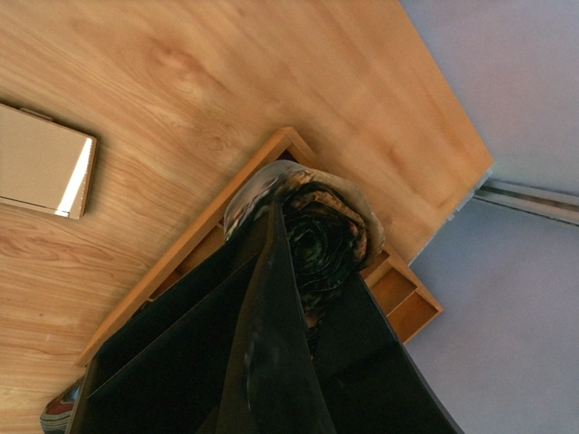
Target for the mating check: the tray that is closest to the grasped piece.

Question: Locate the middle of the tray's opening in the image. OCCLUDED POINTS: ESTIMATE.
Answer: [290, 215]

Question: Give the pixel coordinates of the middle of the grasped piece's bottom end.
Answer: [282, 217]

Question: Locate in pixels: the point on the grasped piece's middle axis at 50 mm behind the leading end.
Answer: [304, 248]

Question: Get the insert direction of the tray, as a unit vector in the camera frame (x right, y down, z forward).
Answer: [-0.28, -0.38, 0.88]

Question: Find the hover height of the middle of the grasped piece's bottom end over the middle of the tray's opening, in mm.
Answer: 3.1 mm

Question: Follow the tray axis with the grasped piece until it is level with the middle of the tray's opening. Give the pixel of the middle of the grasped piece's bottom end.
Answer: [281, 215]
